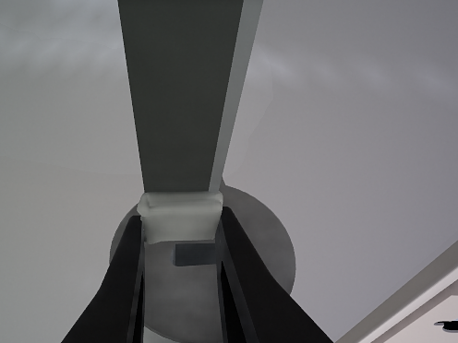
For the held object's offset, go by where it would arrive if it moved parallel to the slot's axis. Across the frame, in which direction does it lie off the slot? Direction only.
left
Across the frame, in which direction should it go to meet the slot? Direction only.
right
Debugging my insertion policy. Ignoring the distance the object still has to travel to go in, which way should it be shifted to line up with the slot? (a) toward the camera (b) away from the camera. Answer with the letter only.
b
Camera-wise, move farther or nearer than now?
Farther
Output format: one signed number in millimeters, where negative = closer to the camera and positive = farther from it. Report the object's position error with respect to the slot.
-13
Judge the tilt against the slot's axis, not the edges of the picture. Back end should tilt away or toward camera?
away
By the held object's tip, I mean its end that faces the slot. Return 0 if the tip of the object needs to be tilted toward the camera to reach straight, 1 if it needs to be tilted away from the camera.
0
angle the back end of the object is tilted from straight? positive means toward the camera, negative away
+14°
